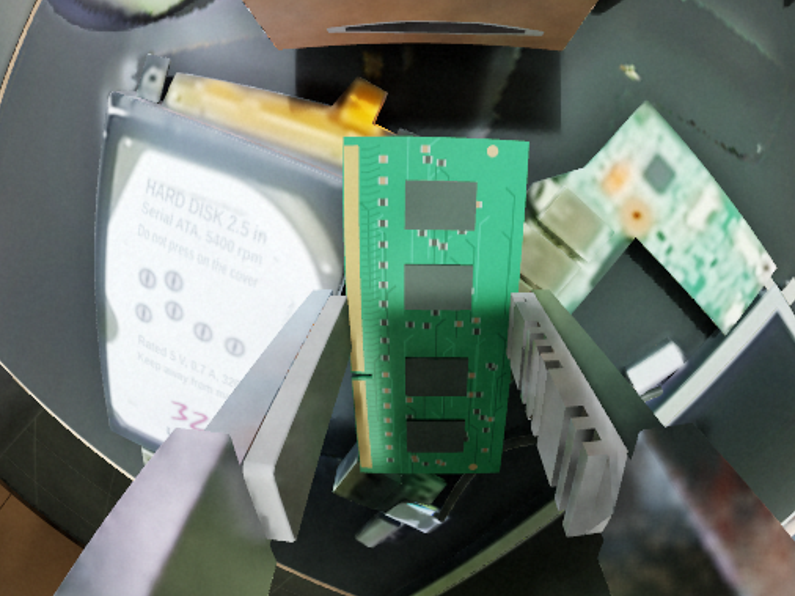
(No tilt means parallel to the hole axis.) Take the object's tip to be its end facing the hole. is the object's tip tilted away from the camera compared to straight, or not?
no

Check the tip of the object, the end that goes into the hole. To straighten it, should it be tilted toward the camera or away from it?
Away from it
